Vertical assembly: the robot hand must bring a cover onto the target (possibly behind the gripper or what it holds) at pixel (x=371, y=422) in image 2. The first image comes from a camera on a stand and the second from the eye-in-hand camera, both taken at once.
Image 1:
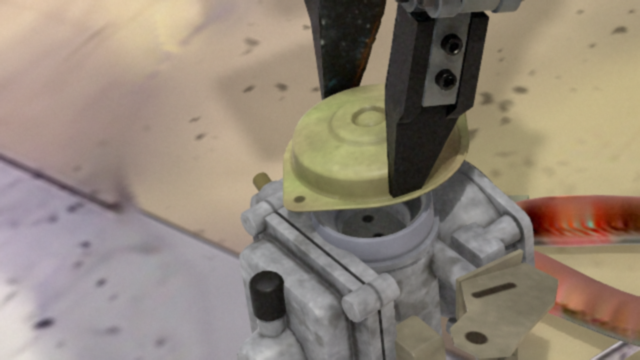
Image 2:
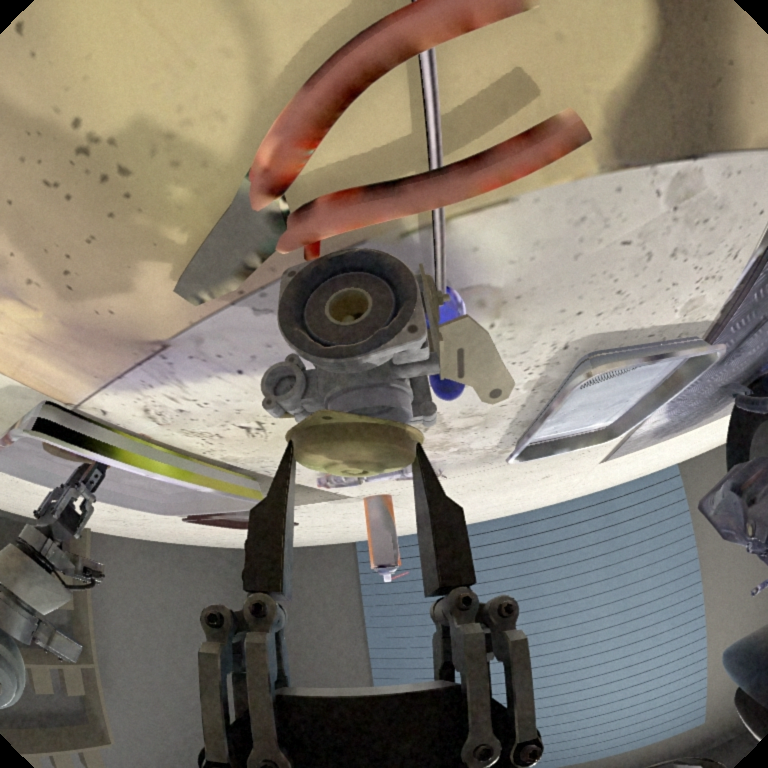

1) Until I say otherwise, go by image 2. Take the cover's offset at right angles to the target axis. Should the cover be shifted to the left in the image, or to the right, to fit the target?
It should be shifted to the right.

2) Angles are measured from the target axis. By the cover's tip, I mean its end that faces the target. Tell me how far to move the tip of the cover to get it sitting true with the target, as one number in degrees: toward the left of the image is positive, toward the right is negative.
6°

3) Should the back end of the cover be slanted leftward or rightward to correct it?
It should be slanted rightward.

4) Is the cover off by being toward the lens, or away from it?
Toward the lens, 6.5 mm.

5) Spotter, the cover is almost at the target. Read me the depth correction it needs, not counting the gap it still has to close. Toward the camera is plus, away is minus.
-6.5 mm
